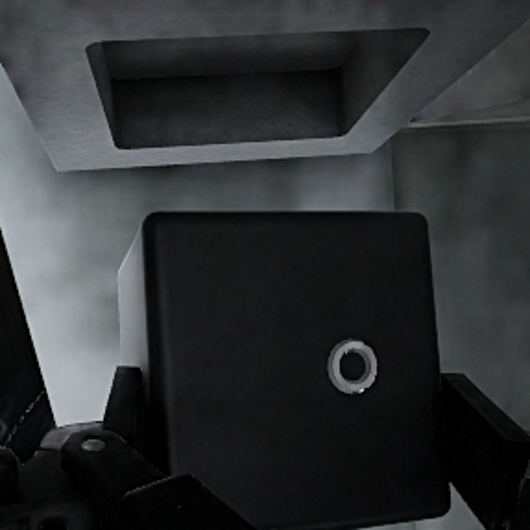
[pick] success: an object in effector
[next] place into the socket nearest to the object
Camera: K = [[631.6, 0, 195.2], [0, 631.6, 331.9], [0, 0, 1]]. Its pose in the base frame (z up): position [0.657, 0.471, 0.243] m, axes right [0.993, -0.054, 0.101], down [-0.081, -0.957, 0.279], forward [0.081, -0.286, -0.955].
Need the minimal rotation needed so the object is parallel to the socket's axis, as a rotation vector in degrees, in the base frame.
[3, 0, 1]
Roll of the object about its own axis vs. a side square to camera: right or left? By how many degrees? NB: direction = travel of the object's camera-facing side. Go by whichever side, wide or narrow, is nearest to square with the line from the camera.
right, 21°
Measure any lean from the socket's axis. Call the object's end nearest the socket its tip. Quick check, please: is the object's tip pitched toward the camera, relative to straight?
No
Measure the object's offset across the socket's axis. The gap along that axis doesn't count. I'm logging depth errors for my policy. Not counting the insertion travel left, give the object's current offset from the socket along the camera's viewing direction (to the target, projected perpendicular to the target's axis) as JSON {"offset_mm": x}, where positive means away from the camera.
{"offset_mm": 15}
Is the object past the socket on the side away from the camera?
Yes
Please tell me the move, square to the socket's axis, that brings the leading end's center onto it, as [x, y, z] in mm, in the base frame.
[-1.8, 4.3, 13.9]
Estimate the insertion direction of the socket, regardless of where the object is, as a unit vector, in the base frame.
[0.00, 0.95, -0.30]
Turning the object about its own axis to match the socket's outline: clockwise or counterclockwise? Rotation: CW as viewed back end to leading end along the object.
counterclockwise
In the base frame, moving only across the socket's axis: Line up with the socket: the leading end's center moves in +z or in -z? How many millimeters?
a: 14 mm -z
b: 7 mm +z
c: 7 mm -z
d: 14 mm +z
d
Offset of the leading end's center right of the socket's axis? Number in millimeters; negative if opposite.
-1
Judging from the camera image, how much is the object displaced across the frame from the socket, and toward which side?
1 mm toward the left
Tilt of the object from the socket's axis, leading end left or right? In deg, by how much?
0°
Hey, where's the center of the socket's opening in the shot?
(244, 100)
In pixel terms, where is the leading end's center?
(252, 241)
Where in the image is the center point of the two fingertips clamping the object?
(281, 389)
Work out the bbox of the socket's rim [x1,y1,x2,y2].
[85, 26, 449, 150]
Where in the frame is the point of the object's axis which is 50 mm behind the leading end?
(265, 413)
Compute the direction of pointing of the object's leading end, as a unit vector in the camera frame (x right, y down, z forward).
[-0.07, -1.00, 0.07]
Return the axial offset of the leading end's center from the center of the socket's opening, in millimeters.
36 mm
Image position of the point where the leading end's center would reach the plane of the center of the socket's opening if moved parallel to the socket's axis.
(242, 119)
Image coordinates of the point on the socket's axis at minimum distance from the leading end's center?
(255, 232)
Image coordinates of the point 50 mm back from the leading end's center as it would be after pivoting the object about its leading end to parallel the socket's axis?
(266, 412)
